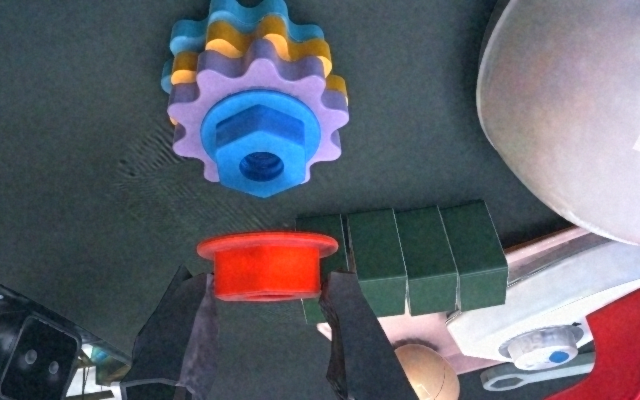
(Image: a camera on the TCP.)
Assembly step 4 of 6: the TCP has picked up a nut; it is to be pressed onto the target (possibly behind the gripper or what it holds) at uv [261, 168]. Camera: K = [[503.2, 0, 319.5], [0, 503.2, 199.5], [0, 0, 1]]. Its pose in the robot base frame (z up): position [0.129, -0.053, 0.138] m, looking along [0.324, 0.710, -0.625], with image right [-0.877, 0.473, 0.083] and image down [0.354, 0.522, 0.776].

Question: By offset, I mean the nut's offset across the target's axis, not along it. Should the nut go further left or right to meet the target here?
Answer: left
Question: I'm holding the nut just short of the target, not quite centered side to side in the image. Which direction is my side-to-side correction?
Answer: Leftward.
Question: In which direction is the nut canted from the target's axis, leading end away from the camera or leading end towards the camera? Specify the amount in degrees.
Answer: towards, 24 degrees
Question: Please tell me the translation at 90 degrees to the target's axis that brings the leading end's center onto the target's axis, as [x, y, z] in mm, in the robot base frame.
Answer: [0.1, -2.4, 0.0]
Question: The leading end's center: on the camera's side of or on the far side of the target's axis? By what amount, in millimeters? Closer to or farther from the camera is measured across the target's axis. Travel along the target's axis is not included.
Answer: far side, 1.9 mm
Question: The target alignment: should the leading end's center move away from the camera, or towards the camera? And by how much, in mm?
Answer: towards, 1.9 mm
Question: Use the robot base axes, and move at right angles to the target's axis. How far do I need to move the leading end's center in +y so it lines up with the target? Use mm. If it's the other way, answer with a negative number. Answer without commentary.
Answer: -2.4
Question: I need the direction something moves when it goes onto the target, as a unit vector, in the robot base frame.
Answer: [0.00, 0.00, -1.00]
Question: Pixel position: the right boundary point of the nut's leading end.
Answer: (337, 242)
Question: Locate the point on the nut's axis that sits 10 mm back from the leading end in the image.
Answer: (269, 284)
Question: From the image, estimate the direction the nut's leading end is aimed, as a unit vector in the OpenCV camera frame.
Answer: [-0.04, -0.96, 0.26]
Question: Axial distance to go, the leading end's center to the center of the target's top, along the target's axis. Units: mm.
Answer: 23.9 mm
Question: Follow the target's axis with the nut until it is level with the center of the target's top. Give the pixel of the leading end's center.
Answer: (266, 172)
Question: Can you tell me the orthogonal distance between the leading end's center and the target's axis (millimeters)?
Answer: 2.4 mm
